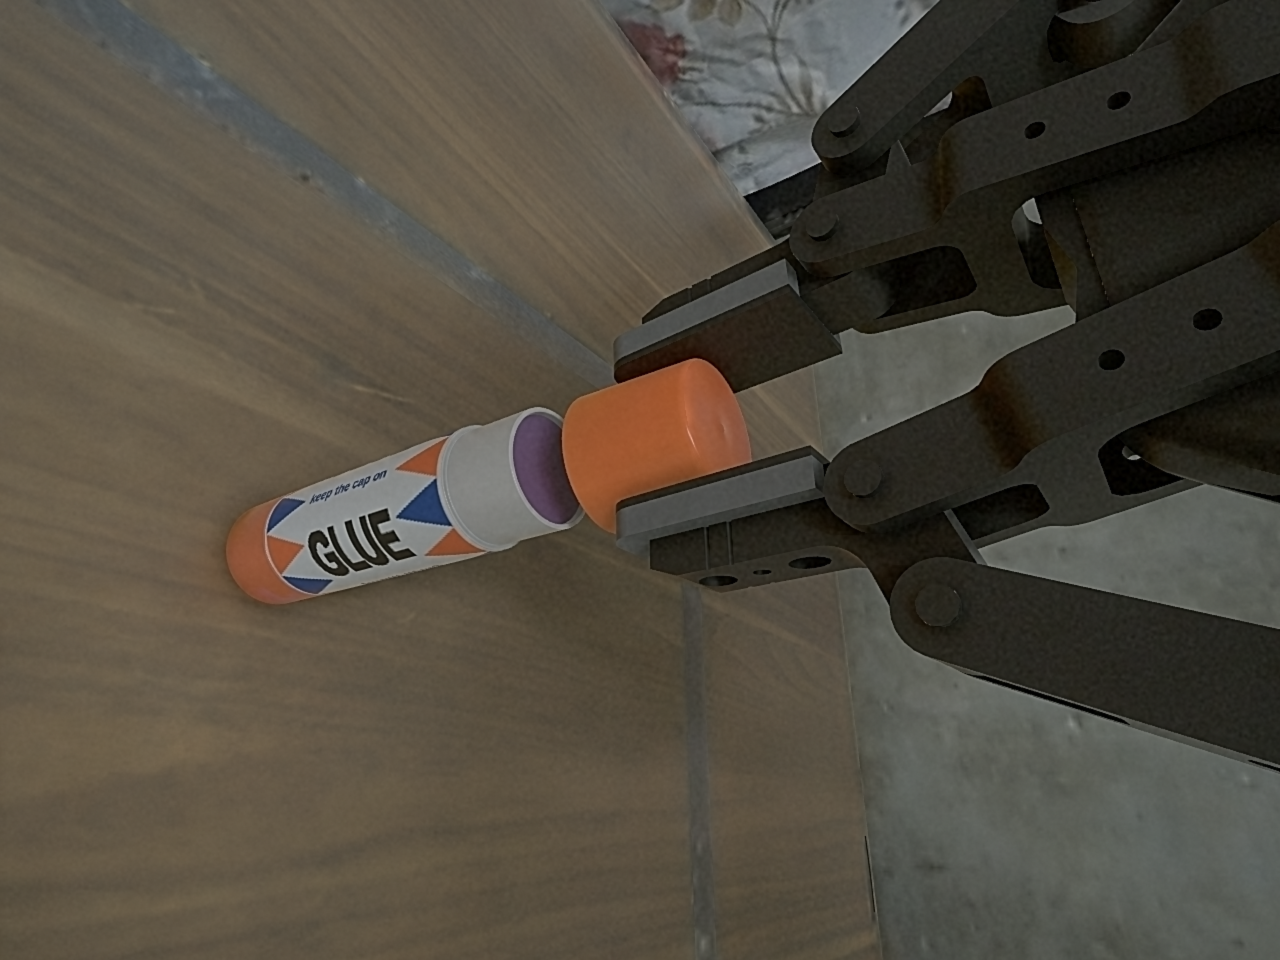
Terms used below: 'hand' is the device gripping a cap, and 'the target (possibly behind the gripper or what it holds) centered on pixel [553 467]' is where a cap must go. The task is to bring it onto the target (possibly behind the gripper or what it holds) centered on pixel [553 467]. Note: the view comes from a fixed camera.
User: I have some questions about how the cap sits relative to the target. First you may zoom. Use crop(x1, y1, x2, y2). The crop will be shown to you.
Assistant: crop(470, 300, 810, 640)
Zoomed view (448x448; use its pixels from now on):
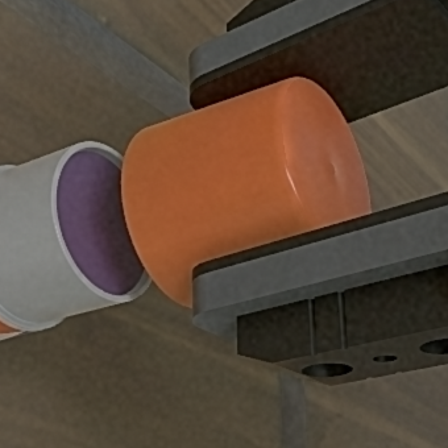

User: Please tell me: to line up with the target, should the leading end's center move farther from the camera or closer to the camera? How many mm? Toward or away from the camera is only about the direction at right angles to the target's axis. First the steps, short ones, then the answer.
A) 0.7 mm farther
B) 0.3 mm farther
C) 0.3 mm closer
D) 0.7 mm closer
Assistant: Leading end at [178, 216], target at [109, 220]
Gap along the axis ≈ 11.4 mm
Pushed straight on, it lands at [117, 235]
Its miss has a component of 2.9 px farther from the camera
Scale that way ≈ 4.0 px/mm
Offset = 2.9 / 4.0 = 0.7 mm
So: D

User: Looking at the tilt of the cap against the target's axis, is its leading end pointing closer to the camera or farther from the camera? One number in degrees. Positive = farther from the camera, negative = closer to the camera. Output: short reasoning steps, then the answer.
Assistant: If it were straight, the cap would be seen about 57° from end-on
It's seen about 59° from end-on
Its tail end leans 59 - 57 = 2° farther from the camera, so its leading end points closer to the camera
So: -2

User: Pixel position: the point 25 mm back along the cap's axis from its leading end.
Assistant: [333, 168]

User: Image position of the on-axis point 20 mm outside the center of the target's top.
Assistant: [220, 186]

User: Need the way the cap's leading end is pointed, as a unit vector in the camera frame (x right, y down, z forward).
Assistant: [-0.84, 0.24, 0.48]

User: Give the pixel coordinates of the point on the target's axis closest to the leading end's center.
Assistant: [170, 201]
